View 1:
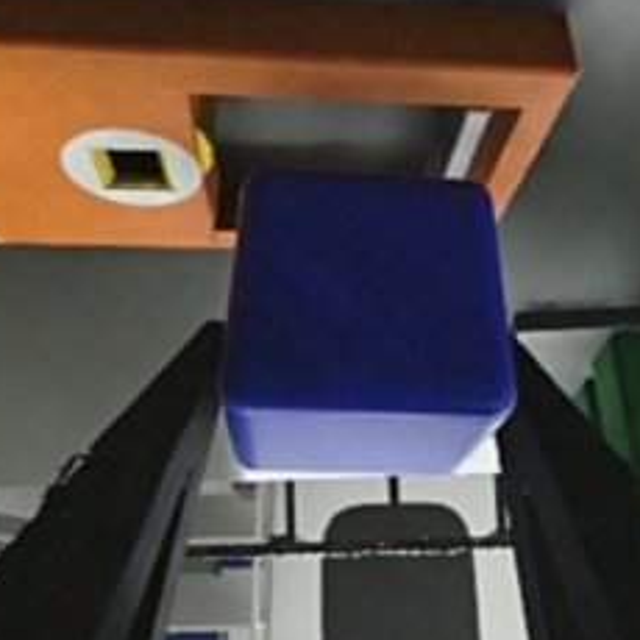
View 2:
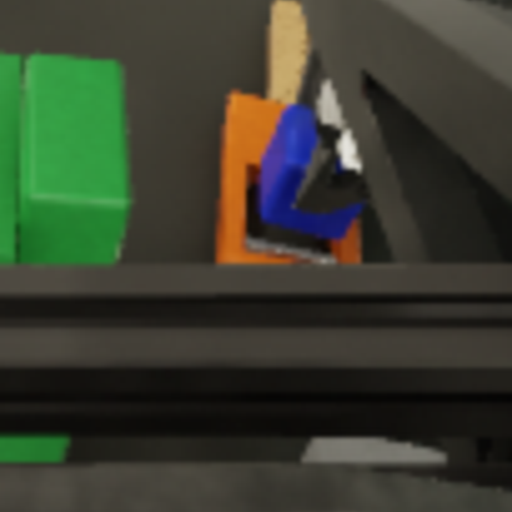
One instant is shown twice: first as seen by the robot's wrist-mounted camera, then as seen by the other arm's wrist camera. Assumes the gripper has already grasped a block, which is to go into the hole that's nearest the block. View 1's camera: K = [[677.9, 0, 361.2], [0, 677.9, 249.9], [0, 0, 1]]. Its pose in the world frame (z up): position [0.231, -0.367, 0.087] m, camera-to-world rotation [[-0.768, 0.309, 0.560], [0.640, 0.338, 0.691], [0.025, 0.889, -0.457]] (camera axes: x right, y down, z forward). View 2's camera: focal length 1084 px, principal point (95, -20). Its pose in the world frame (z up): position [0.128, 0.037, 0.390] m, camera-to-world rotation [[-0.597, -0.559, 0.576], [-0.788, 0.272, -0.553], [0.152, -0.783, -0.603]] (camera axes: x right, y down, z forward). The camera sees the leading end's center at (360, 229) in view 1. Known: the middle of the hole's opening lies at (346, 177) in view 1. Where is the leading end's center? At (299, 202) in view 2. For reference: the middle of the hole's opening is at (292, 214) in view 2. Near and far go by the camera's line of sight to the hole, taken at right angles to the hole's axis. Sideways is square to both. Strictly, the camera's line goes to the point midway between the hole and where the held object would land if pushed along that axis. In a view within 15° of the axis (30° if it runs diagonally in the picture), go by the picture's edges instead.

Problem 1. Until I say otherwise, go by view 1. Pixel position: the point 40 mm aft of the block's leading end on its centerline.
(359, 445)
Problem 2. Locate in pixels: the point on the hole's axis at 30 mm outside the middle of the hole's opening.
(349, 323)
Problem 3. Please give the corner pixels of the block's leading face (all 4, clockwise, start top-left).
(249, 157), (490, 173), (443, 282), (256, 273)
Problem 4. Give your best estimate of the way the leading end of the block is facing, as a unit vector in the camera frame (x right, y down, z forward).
[0.00, -0.85, 0.52]
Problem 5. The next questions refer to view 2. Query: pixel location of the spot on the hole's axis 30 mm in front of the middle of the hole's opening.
(309, 171)
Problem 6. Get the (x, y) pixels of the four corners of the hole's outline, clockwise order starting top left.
(246, 161), (337, 181), (341, 271), (243, 250)
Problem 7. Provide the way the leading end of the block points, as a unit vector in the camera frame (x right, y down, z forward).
[-0.23, 0.79, 0.58]
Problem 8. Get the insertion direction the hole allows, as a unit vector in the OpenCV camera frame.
[-0.15, 0.78, 0.60]
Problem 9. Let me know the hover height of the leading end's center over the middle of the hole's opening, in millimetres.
11 mm
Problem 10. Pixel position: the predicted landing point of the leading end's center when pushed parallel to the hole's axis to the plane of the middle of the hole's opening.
(292, 218)
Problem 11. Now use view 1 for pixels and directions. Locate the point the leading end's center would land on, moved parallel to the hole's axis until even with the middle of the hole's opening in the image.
(358, 177)
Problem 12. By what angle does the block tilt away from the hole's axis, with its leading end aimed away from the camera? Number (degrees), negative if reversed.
4.2
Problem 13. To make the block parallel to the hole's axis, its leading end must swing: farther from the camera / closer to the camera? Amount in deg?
Closer, 4.2°
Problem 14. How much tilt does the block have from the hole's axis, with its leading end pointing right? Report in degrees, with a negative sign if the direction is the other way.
1.5
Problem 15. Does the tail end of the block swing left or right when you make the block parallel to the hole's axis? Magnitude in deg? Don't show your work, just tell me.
Right, 1.5°
